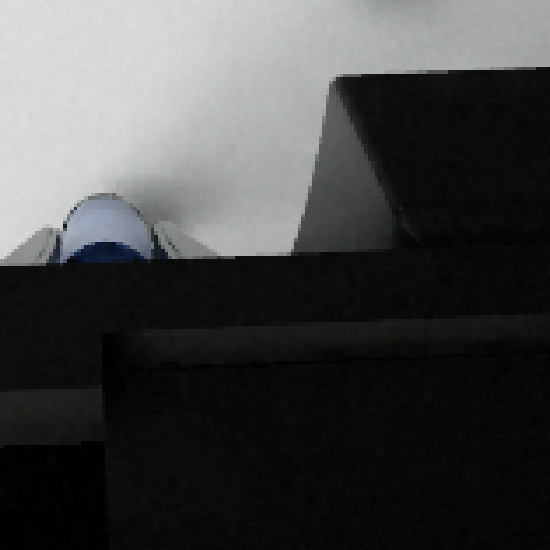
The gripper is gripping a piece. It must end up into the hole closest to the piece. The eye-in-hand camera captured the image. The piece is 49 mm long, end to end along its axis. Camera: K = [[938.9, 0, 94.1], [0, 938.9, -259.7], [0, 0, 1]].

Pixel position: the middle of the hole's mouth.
(104, 243)
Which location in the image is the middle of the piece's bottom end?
(106, 243)
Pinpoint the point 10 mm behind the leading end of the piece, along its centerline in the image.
(106, 253)
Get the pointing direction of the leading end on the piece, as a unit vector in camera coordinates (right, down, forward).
[0.01, 0.33, 0.94]
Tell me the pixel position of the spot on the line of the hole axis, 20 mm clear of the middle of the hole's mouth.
(93, 258)
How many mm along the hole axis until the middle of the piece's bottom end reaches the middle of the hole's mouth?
Unclear when looking along the axis: roughly 0 to 9 mm. A look from the side would settle it.
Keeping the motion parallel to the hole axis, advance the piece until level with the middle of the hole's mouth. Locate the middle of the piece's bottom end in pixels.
(107, 242)
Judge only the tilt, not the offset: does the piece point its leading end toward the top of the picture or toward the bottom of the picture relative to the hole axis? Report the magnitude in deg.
2.5 deg up
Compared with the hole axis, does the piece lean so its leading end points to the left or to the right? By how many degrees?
5.5 deg left
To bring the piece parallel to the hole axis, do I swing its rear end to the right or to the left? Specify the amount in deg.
5.5 deg left
